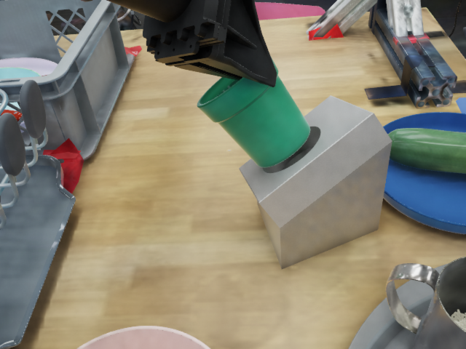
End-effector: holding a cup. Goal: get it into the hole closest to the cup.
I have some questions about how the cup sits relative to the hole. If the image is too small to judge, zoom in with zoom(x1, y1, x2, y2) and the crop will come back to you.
zoom(200, 60, 360, 220)
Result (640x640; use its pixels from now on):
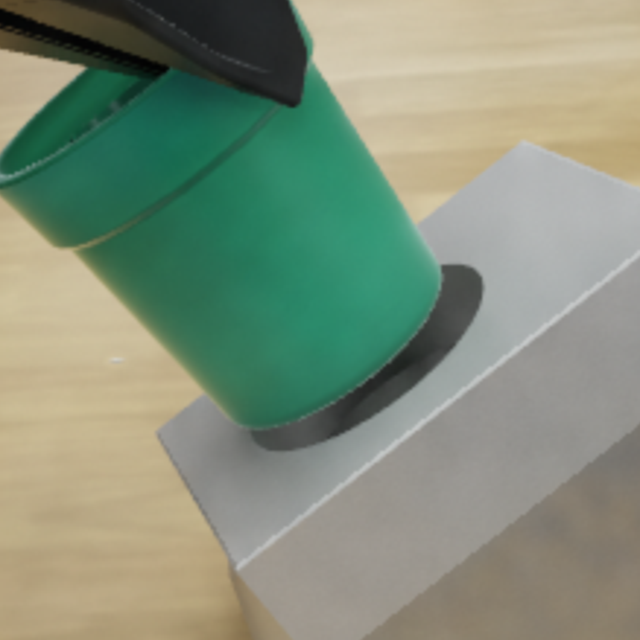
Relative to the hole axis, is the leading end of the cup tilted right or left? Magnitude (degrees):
0 degrees
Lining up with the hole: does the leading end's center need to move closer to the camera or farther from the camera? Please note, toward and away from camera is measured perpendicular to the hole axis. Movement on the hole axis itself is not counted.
Closer
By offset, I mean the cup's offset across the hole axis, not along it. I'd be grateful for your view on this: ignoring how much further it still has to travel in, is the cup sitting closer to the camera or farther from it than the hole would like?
farther
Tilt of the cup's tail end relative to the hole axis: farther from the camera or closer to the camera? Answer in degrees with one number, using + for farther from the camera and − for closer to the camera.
2
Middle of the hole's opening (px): (363, 355)
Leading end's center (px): (340, 350)
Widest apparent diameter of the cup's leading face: 248 px
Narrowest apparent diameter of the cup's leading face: 83 px
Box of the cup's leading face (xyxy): [241, 269, 445, 434]
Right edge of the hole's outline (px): (476, 270)
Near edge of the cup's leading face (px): (367, 385)
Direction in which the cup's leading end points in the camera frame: [0.61, 0.73, 0.31]
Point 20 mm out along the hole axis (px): (312, 288)
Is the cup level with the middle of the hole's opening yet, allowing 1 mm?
Yes
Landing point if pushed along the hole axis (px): (343, 353)
